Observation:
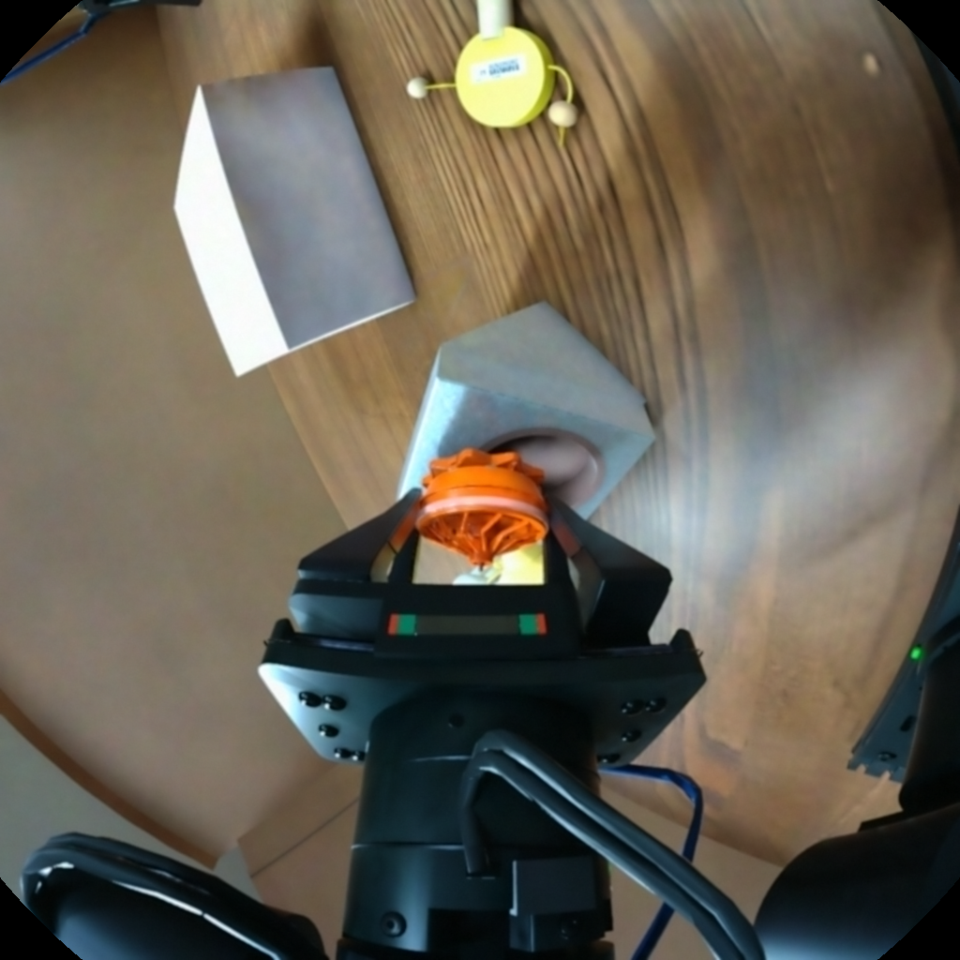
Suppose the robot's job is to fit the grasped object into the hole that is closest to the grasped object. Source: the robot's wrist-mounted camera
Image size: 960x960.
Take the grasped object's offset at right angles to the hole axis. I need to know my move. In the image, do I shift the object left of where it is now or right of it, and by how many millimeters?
Right of it, 22.0 mm
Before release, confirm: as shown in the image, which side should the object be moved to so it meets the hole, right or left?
Right
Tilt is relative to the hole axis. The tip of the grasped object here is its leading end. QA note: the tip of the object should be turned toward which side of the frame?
Left
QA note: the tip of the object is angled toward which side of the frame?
Right
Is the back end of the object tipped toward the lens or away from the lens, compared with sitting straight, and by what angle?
Away from the lens, 13.5°
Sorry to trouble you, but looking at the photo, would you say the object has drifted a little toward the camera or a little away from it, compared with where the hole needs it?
toward
